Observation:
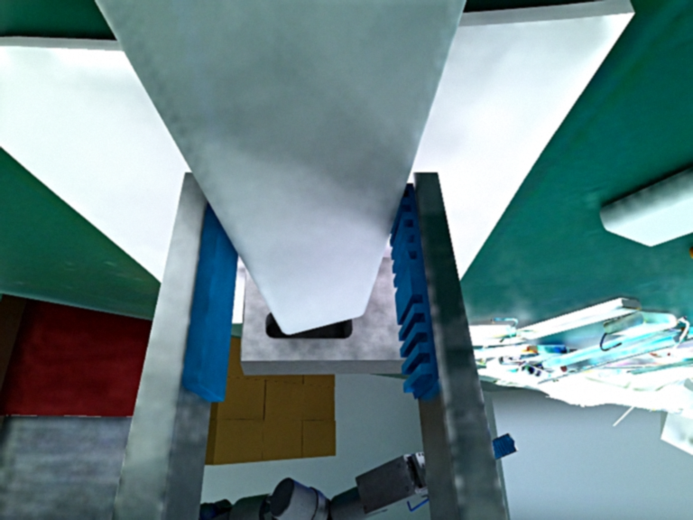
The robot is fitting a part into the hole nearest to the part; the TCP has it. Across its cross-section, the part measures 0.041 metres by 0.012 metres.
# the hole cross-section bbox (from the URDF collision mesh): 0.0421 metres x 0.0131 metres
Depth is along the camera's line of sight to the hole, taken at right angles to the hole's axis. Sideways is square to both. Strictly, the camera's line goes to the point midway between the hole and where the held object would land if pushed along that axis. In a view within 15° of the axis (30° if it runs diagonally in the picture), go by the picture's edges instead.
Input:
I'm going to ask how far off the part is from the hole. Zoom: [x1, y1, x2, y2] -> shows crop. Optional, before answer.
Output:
[240, 60, 590, 410]
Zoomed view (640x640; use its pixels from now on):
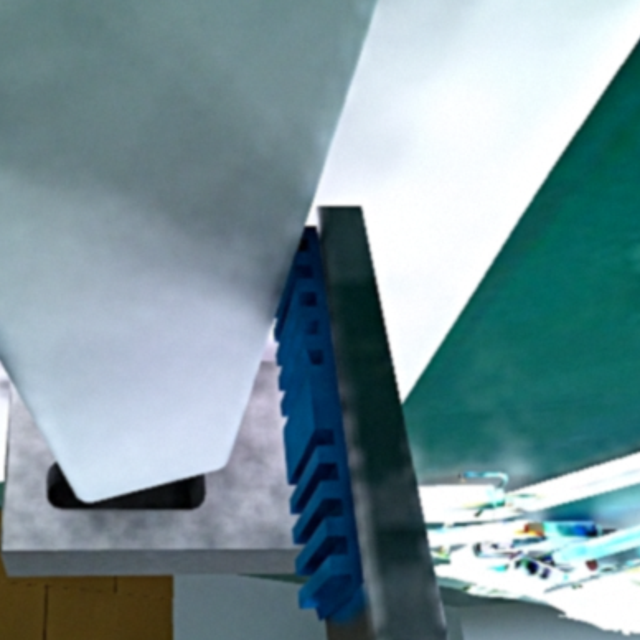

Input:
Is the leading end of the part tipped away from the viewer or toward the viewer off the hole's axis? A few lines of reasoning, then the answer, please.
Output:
Leading end at [150, 463]
50 mm back along its center line: [145, 403]
If it were straight, that would be at [182, 395]
The difference has a component of 21.0 px toward the viewer
At about 4.72 px/mm, that's 21.0 / 4.72 = 4.4 mm
Its rear end leans asin(4.4 / 50) = 5° that way, so its leading end points away from the viewer
Answer: away

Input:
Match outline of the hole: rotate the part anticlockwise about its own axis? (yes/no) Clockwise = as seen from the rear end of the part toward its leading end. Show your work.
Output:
Across its leading end, its midline runs from [72, 483] to [226, 443]
Matched to the hole, that would run from [70, 465] to [229, 461]
So it's rolled about 13° anticlockwise
Answer: no

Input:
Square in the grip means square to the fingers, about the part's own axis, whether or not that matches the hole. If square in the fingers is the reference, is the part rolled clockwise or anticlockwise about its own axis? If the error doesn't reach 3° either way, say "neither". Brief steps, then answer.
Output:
Across its leading end, its midline runs from [72, 483] to [226, 443]
Square in the fingers, that would run from [70, 465] to [229, 461]
So it's rolled about 13° anticlockwise
Answer: anticlockwise

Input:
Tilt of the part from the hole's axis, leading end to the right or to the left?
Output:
right

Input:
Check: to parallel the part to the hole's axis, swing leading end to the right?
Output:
no

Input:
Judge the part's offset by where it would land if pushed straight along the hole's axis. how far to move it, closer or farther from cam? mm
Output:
closer, 5.2 mm

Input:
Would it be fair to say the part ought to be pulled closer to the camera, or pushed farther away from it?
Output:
pulled
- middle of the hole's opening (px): [127, 484]
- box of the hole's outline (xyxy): [45, 459, 206, 509]
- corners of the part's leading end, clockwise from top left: [67, 460], [220, 422], [233, 465], [77, 506]
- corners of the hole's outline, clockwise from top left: [47, 459], [204, 462], [206, 509], [45, 509]
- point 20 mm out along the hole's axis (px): [135, 464]
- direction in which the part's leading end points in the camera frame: [-0.04, 0.35, 0.93]
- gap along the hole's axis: 8.8 mm
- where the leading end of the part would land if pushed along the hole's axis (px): [146, 472]
